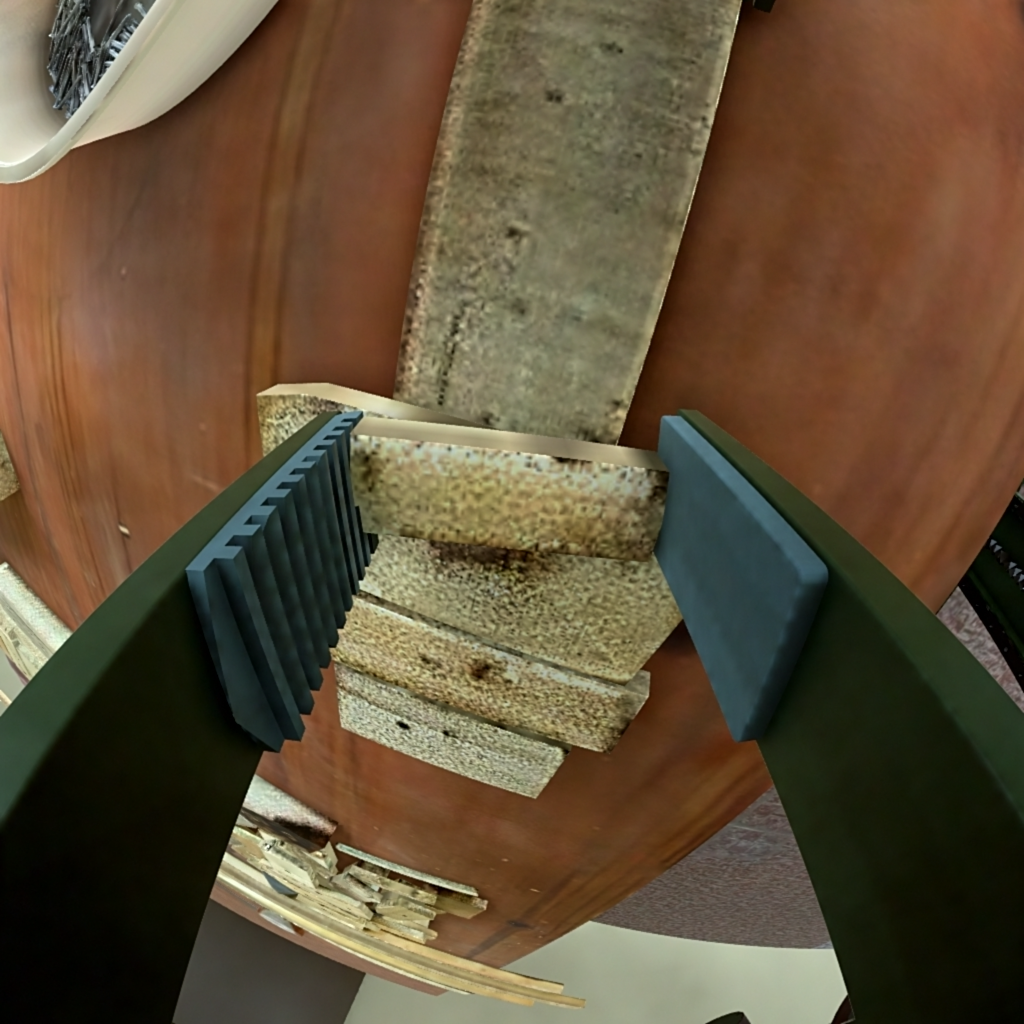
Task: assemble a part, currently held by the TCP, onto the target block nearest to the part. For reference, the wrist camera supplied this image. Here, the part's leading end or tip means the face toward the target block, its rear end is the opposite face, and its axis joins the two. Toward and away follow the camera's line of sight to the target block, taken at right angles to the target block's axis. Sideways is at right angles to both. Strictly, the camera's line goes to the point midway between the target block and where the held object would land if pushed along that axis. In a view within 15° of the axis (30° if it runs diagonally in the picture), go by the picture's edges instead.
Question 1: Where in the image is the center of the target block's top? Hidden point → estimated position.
(459,542)
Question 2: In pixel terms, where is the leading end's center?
(509,478)
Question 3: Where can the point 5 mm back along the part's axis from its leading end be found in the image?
(509,491)
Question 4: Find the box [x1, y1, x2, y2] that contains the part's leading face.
[361, 415, 663, 536]
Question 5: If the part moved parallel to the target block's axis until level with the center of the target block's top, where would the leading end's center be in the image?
(523,455)
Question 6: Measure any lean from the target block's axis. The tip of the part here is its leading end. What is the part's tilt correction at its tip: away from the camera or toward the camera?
The tip needs 8.1° toward the camera.
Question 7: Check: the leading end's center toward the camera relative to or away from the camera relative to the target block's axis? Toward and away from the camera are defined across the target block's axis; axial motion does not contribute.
Toward
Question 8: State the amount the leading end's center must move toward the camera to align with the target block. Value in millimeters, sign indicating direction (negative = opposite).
-24.8
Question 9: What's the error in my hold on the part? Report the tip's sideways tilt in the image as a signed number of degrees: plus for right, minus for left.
-12.6°
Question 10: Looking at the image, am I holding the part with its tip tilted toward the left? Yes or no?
Yes
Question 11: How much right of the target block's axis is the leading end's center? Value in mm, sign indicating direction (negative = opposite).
1.5
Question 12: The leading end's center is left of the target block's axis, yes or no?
No
